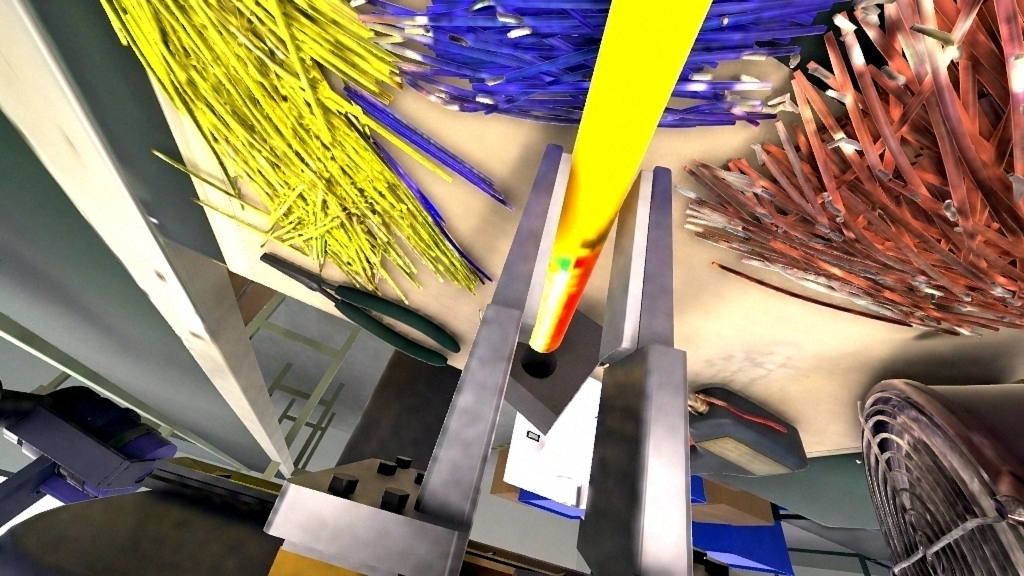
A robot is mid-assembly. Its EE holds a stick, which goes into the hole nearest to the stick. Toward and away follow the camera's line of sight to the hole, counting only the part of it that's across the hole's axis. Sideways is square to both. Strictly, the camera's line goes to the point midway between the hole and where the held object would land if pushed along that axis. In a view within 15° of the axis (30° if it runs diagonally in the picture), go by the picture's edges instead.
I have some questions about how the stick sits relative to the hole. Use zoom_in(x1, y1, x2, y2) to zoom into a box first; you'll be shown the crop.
zoom_in(450, 240, 650, 440)
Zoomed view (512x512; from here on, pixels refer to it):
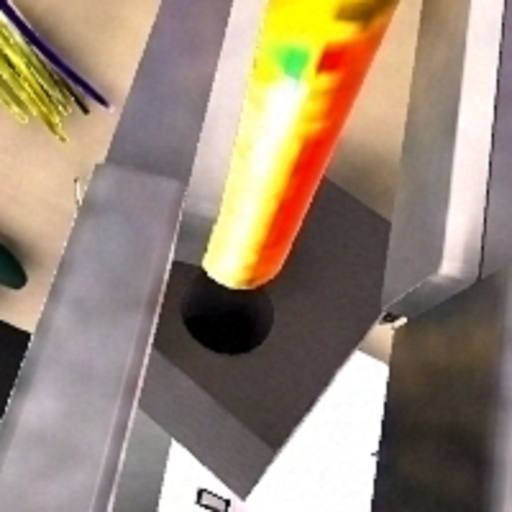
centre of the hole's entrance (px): [227, 309]
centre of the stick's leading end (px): [237, 252]
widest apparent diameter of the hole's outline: 96 px
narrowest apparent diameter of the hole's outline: 84 px
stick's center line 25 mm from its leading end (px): [263, 179]
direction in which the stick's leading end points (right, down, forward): [-0.10, 0.61, 0.78]
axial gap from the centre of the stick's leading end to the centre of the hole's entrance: 11.9 mm
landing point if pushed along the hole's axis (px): [227, 282]
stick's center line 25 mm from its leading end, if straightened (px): [264, 177]
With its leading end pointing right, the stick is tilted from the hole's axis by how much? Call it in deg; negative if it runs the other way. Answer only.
0.0
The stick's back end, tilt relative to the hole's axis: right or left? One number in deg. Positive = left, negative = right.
0.0
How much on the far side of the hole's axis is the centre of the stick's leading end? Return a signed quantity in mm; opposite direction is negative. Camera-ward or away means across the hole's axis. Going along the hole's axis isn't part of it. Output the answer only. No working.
5.7
